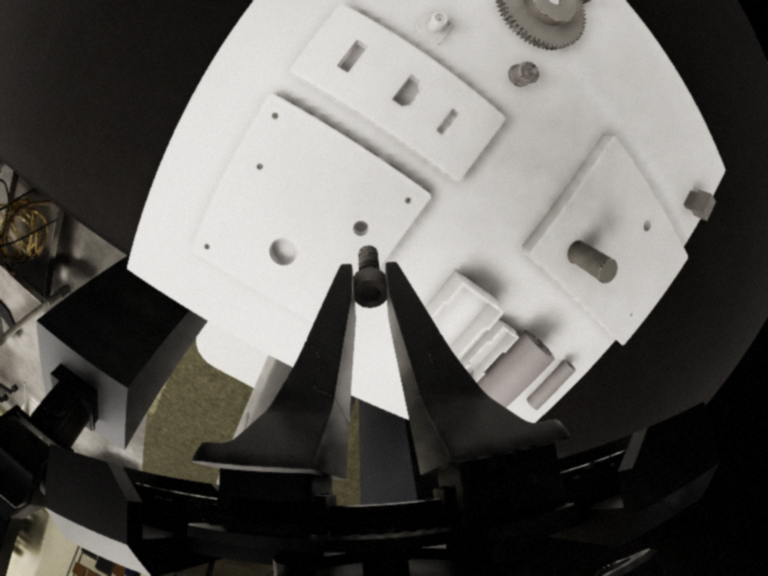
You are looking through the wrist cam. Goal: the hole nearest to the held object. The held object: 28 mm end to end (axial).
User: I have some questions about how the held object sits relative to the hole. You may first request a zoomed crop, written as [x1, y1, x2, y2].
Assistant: [290, 170, 430, 310]
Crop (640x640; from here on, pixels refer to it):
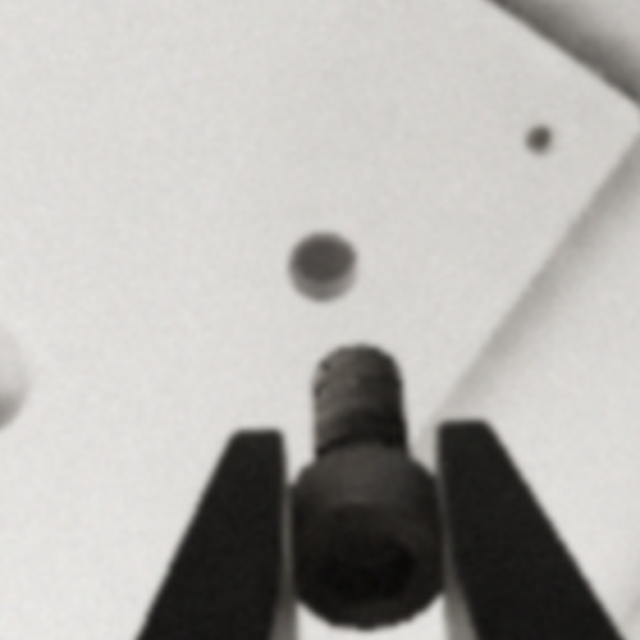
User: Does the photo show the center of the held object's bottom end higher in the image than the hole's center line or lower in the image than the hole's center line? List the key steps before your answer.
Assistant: Leading end at (356, 379), hole at (323, 267)
Gap along the axis ≈ 56.4 mm
Pushed straight in, it lands at (347, 237)
Its miss has a component of 30.1 px up in the image
Scale that way ≈ 7.61 px/mm
Offset = 30.1 / 7.61 = 4.0 mm
=> Higher
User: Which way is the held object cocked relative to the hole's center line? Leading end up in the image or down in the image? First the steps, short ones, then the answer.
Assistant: Leading end at (356, 379)
20 mm back along its center line: (364, 506)
If it were straight, that would be at (362, 461)
The difference has a component of 47.8 px down in the image
At about 11.57 px/mm, that's 47.8 / 11.57 = 4.1 mm
Its rear end leans asin(4.1 / 20) = 12° that way, so its leading end points up in the image
=> Up
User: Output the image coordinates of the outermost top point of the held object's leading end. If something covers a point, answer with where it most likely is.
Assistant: (356, 340)
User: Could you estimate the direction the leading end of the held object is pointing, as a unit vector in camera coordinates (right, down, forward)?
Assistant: [-0.07, -0.60, 0.80]
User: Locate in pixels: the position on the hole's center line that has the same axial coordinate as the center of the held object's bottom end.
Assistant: (324, 421)
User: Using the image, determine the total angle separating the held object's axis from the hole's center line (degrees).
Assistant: 12 degrees
